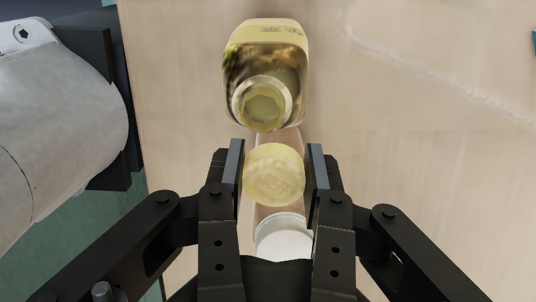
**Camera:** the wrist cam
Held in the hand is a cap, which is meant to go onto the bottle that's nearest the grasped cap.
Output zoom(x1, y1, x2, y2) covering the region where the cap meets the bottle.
zoom(180, 80, 360, 260)
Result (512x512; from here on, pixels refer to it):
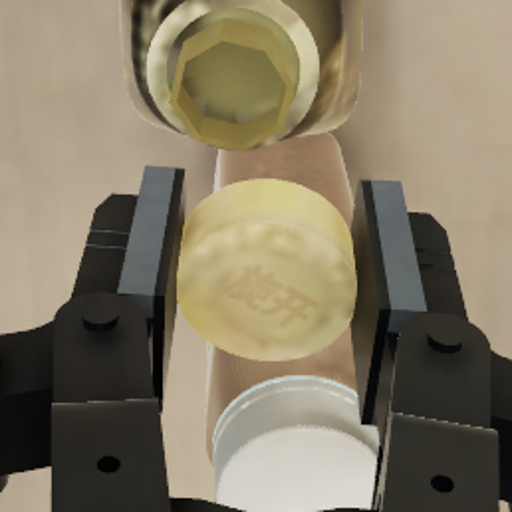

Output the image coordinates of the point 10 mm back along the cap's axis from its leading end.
[263, 283]

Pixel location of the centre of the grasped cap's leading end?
[265, 247]

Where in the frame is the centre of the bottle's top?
[231, 94]

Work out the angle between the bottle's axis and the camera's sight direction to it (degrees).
21°

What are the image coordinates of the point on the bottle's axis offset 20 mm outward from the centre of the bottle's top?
[225, 133]

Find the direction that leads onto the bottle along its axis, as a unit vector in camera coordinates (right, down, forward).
[0.04, -0.44, 0.90]

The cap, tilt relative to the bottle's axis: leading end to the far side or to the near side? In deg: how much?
near side, 8°

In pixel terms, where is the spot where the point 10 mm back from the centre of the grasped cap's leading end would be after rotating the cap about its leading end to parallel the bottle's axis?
[263, 276]

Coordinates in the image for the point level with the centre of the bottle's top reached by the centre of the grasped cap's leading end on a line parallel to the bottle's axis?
[269, 161]

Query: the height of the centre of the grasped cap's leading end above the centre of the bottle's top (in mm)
36.0 mm

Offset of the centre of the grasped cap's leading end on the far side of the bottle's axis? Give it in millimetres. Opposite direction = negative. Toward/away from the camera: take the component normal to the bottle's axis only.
13.6

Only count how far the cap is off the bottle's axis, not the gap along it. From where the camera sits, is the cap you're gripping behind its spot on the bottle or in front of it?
Behind

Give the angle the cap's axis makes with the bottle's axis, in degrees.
8°
